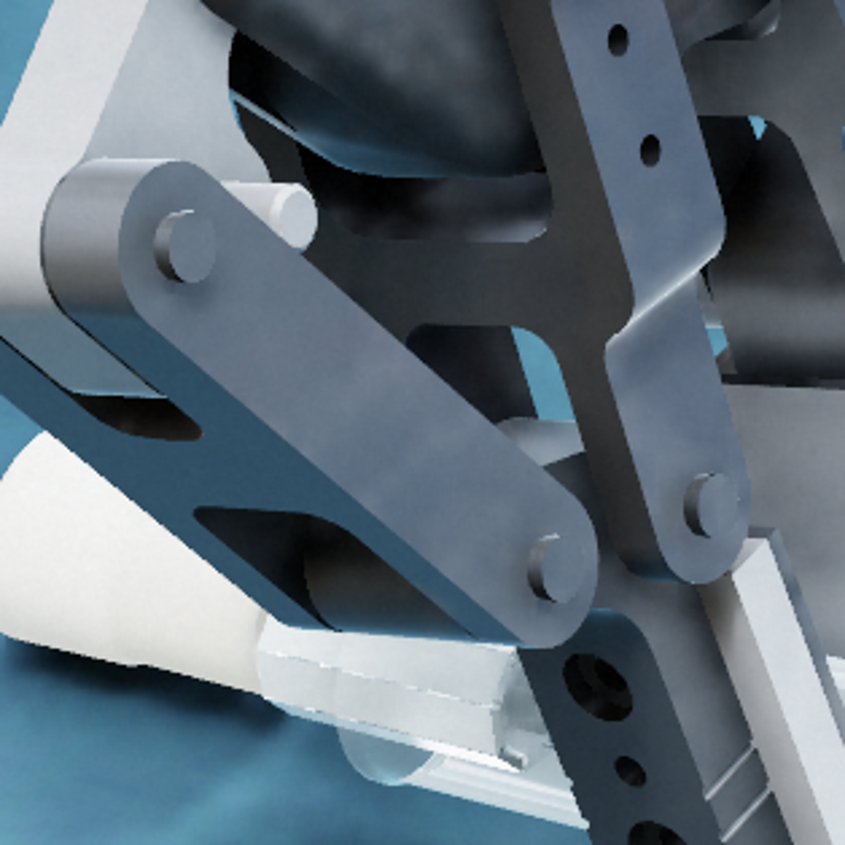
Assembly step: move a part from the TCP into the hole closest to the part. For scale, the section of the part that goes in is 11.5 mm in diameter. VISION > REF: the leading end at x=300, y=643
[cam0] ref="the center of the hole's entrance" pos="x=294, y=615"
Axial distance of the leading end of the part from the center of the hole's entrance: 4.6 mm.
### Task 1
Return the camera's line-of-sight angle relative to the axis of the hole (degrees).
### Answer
61.8

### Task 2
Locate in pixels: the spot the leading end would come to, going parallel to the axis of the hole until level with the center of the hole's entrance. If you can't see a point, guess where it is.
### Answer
x=254, y=628

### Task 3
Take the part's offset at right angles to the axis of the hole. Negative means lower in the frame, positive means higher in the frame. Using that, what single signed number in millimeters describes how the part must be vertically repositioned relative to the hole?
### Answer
+2 mm

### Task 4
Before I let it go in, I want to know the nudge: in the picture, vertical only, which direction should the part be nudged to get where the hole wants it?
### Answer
Up

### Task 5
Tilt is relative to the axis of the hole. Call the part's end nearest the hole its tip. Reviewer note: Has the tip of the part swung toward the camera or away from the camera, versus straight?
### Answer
The tip has swung 7.1° away from the camera.

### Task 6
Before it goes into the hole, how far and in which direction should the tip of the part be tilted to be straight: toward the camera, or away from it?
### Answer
7.1° toward the camera

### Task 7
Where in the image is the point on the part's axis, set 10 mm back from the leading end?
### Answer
x=394, y=666

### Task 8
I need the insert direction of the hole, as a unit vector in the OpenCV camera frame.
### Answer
[-0.85, -0.28, 0.45]

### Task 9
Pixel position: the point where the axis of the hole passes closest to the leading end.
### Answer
x=339, y=631

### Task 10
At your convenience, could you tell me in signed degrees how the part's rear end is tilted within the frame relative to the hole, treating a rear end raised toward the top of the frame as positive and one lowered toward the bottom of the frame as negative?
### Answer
+4.2°

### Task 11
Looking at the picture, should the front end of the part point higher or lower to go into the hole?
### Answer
higher

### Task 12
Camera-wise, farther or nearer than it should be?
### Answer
Nearer

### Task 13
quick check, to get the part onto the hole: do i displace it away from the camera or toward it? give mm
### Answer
away from the camera, 6 mm
